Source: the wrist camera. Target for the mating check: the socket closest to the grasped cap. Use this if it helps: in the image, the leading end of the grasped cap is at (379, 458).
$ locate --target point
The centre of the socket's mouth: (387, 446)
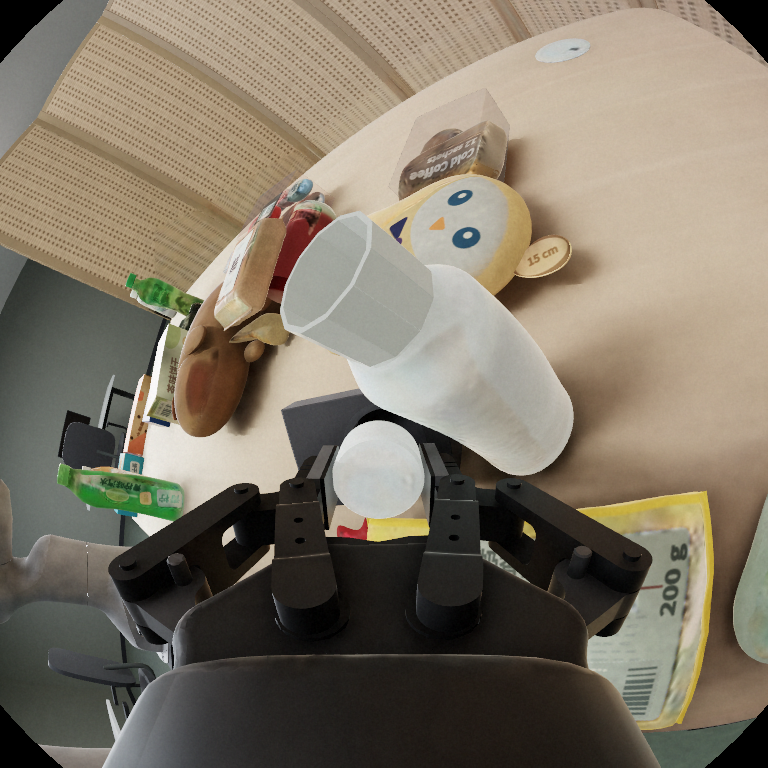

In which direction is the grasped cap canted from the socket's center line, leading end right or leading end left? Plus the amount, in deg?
left, 6 degrees
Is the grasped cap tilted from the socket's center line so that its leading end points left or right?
left
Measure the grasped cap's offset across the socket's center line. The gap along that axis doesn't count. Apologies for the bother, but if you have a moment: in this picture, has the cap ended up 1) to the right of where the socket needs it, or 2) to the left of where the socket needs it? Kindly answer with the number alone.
2
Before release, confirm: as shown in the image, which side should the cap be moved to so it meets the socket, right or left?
Right
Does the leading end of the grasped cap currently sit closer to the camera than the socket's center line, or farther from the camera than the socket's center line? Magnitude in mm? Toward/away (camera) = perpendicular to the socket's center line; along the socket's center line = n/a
farther, 2.6 mm
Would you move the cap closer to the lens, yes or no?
Yes
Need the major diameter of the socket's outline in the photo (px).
78 px
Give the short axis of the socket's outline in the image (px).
72 px
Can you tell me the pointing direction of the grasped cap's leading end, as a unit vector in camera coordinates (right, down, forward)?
[0.02, -0.17, 0.99]
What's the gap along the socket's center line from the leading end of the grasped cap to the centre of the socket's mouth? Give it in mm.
11.5 mm
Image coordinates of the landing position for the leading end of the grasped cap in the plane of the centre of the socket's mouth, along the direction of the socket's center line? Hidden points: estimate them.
(382, 449)
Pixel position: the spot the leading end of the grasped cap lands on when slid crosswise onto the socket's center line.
(385, 454)
